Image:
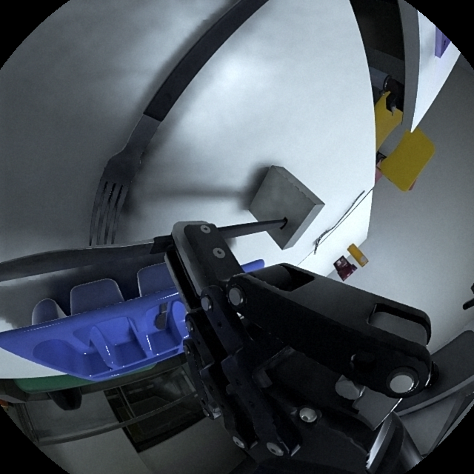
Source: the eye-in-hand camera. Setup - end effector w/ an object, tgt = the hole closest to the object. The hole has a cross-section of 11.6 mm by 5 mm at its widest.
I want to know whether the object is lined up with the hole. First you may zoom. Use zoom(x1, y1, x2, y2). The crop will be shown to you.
zoom(220, 170, 320, 270)
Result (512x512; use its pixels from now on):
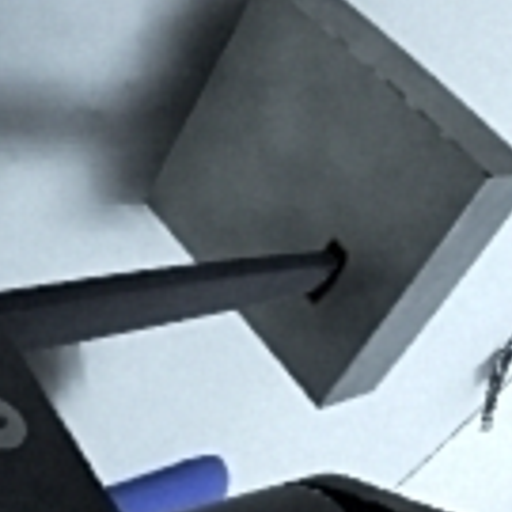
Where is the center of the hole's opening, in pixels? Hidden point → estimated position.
x=324, y=272
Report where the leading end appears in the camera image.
x=318, y=273
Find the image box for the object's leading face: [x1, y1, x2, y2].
[296, 250, 341, 294]
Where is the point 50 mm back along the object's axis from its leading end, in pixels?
x=111, y=308
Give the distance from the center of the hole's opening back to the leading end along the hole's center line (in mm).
1 mm
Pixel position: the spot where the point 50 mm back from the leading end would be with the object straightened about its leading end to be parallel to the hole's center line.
x=89, y=315
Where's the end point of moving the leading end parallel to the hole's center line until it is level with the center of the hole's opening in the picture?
x=321, y=272
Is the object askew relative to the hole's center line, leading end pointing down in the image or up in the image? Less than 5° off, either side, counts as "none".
none
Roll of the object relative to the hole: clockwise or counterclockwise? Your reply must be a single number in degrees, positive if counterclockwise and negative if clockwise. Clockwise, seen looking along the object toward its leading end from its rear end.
-14
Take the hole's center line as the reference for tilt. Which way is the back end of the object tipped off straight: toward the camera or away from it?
The back end is tipped toward the camera.
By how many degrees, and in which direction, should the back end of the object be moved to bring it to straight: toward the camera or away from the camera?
5°, away from the camera
